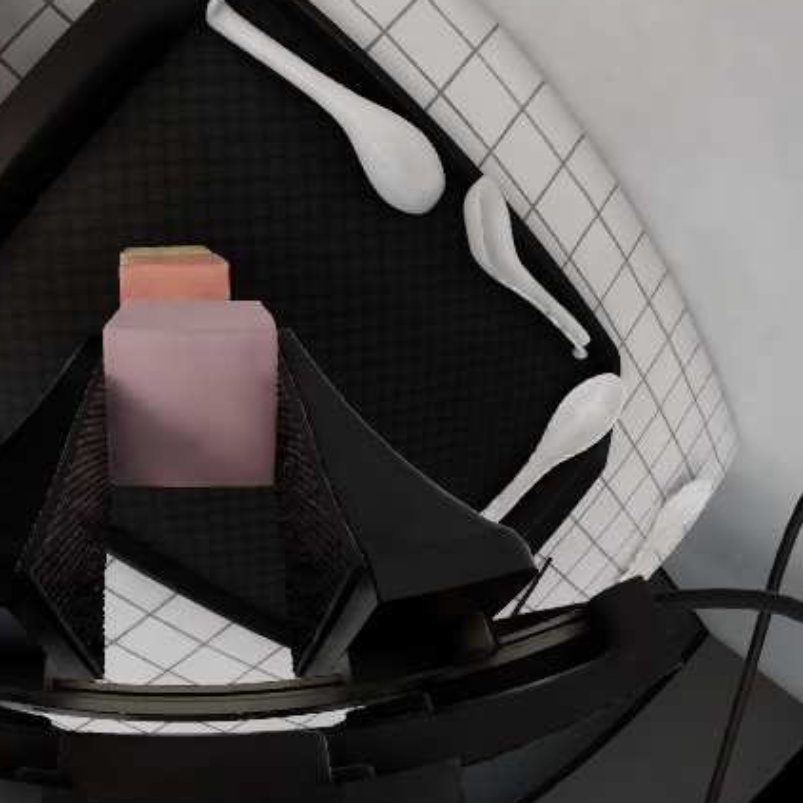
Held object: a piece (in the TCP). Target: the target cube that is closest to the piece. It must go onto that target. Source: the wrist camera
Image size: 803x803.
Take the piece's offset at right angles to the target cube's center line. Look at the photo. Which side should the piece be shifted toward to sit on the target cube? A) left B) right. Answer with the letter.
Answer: A
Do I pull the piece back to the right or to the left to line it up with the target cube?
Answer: left
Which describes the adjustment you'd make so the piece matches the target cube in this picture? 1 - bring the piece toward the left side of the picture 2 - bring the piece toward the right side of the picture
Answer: 1
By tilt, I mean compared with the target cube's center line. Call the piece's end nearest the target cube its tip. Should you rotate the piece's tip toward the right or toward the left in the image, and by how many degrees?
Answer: Toward the left, 4°
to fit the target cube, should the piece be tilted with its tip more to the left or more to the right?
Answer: left
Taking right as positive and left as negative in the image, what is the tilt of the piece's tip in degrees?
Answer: 4°
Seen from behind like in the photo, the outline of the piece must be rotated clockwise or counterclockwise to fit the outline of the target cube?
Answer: counterclockwise
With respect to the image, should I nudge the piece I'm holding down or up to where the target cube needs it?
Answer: up
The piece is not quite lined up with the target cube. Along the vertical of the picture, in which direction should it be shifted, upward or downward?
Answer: Upward
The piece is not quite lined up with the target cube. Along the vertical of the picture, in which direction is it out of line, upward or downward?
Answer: Downward
